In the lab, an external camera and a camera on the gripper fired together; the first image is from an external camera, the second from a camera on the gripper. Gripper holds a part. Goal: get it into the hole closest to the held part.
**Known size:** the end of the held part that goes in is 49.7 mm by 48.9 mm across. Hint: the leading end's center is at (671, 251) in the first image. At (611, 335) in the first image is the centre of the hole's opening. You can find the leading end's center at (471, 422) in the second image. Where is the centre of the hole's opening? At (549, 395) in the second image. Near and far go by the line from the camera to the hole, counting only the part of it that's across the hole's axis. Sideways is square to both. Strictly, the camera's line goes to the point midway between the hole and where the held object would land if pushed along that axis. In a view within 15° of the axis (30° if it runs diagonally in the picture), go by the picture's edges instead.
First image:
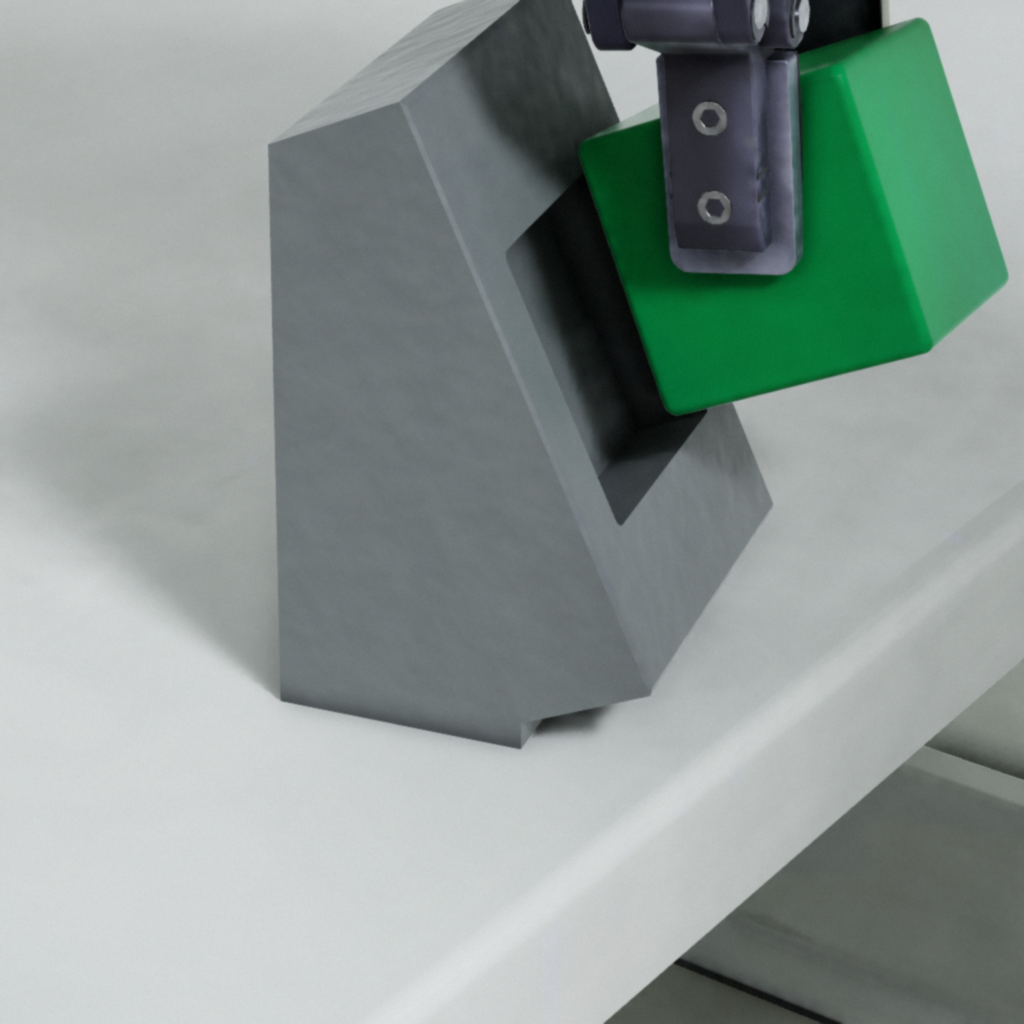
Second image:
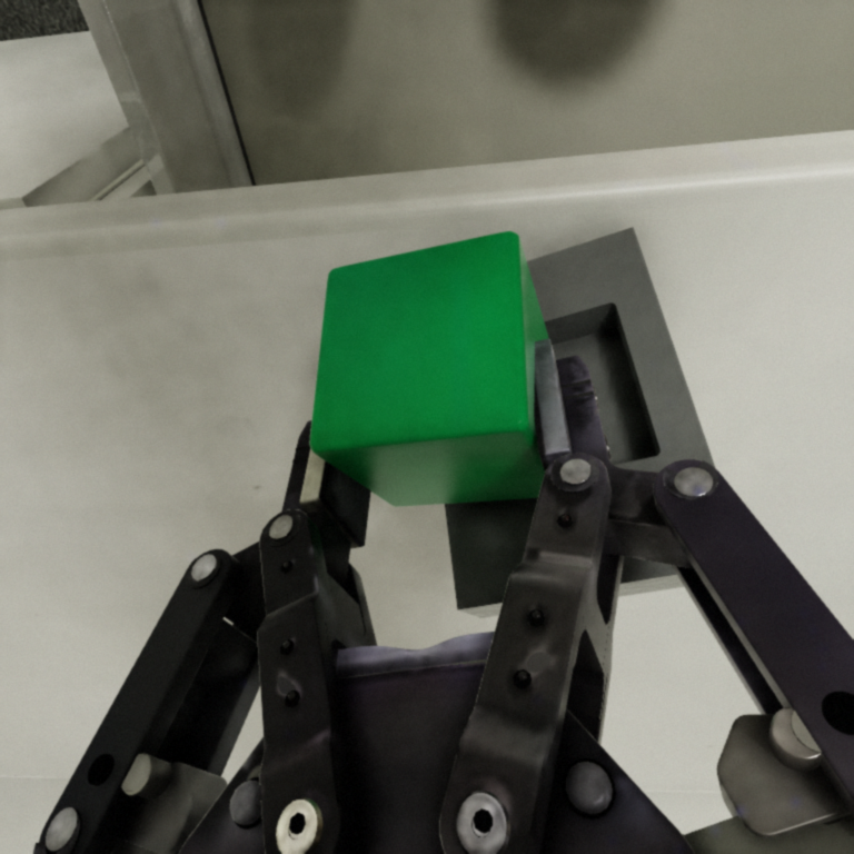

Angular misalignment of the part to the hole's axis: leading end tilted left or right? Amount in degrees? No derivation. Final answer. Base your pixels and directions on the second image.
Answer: 1° left

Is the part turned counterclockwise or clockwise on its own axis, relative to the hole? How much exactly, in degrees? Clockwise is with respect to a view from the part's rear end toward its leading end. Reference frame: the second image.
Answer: 8° clockwise

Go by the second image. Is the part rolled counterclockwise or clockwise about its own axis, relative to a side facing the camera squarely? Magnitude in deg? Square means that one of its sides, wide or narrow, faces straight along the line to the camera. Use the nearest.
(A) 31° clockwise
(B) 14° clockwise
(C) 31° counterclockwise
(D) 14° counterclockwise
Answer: A

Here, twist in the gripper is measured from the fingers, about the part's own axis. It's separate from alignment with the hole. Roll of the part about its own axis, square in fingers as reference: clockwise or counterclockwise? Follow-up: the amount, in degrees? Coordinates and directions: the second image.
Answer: 6° clockwise

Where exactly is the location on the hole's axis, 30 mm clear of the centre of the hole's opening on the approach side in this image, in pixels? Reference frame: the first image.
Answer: (769, 292)

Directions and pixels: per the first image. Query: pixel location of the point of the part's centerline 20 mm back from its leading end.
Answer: (772, 222)

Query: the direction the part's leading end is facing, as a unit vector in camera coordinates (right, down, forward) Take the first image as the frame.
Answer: [-0.85, 0.21, 0.48]

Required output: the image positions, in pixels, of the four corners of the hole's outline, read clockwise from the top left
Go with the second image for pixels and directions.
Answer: (458, 346), (615, 300), (661, 454), (480, 493)

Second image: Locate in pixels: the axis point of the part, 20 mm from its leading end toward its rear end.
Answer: (452, 393)

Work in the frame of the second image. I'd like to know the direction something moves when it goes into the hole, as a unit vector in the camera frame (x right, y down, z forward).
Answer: [0.35, 0.37, 0.86]

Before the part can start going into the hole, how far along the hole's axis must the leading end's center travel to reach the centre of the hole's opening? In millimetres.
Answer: 5.6 mm

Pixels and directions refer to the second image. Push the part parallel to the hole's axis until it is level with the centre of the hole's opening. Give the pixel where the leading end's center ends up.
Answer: (477, 429)

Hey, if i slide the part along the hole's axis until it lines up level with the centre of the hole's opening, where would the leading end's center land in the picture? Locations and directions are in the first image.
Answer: (643, 259)

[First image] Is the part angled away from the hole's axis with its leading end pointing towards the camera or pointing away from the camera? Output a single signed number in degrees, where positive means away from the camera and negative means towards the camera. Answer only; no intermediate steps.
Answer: 1
